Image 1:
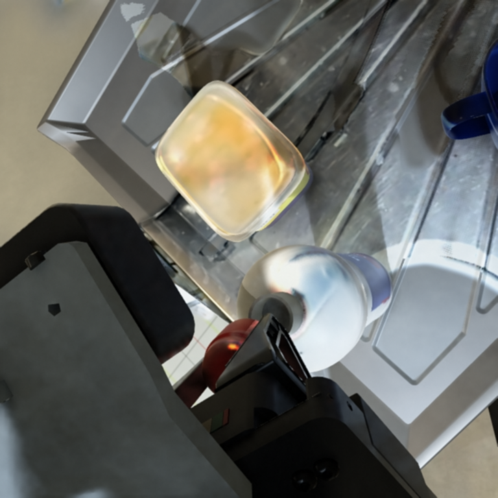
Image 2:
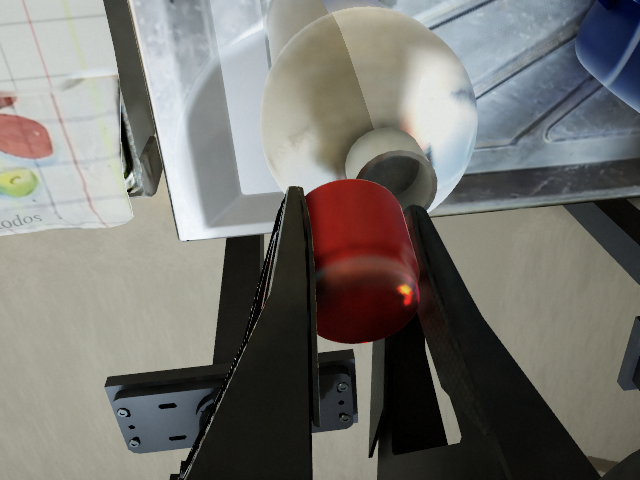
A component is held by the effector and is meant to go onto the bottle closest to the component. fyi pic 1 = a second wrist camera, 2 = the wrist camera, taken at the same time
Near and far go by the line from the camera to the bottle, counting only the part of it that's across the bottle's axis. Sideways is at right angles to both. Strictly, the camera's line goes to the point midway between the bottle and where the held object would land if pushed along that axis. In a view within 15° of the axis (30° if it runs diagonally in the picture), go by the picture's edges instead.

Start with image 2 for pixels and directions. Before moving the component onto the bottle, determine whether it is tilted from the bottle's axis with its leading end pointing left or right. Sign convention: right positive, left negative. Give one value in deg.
4
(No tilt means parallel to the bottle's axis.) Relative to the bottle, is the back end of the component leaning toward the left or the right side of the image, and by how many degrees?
Toward the left side, 4 degrees
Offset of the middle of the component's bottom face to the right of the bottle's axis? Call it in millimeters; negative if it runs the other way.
-14.5
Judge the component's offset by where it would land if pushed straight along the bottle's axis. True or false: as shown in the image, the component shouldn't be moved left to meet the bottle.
True
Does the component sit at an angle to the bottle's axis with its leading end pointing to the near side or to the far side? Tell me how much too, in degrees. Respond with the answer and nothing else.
12° to the near side
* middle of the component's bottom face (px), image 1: [249, 347]
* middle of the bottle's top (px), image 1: [270, 318]
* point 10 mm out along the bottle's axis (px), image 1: [262, 320]
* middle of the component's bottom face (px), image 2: [345, 220]
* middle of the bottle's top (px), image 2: [395, 190]
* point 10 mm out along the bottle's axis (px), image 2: [403, 208]
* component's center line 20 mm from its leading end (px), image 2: [356, 279]
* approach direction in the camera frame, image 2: [-0.09, -0.52, 0.85]
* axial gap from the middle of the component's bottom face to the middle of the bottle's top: 8.3 mm
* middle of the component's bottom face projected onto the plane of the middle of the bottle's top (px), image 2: [341, 204]
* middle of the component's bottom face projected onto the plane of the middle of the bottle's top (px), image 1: [256, 344]
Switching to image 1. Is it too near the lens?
No
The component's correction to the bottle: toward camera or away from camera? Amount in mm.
Toward camera, 11.6 mm.
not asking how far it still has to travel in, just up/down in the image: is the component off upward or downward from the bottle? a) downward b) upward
a
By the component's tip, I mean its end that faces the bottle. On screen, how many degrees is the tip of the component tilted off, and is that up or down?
11°, up
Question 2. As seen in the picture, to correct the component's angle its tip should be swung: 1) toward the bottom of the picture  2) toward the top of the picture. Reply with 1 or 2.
1
